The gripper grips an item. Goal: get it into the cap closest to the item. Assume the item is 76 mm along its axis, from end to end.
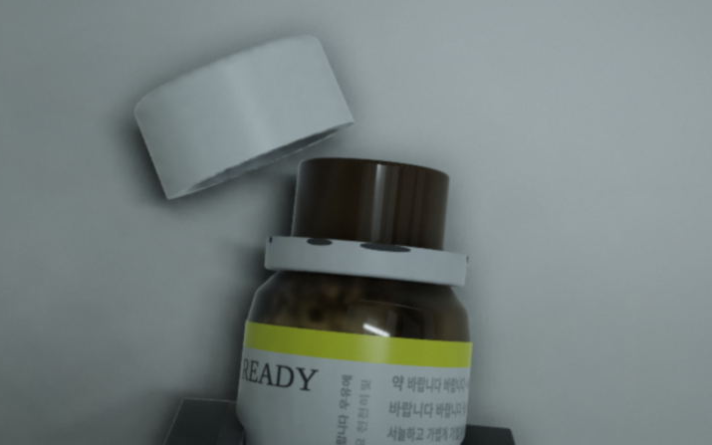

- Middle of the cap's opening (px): (261, 160)
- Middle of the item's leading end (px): (374, 168)
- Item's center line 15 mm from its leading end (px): (361, 308)
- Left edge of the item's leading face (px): (299, 161)
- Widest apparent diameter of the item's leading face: 152 px
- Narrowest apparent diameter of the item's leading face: 17 px
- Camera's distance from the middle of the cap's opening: 12.7 cm
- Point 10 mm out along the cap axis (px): (297, 246)
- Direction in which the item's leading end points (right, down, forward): [0.09, -0.98, 0.15]
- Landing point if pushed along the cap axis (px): (355, 122)
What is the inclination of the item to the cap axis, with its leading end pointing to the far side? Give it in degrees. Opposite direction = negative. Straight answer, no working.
5
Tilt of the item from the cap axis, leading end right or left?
Right
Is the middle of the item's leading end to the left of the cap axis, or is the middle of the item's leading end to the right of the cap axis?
Right
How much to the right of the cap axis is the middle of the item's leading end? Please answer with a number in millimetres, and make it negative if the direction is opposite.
10.9
